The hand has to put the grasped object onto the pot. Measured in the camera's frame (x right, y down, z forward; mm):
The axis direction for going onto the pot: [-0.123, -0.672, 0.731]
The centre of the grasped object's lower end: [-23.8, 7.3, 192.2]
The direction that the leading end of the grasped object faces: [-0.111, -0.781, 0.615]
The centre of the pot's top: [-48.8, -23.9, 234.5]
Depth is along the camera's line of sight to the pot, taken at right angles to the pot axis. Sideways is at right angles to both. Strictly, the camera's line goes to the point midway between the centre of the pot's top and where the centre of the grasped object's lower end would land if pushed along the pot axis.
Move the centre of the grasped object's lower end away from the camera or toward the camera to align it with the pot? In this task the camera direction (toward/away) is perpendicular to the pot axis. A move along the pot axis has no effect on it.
away
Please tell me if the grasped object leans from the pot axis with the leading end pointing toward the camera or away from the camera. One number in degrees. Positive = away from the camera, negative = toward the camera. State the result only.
-9
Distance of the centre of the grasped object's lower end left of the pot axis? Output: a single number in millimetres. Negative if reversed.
-17.6
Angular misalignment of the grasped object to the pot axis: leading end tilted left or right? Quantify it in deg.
0°
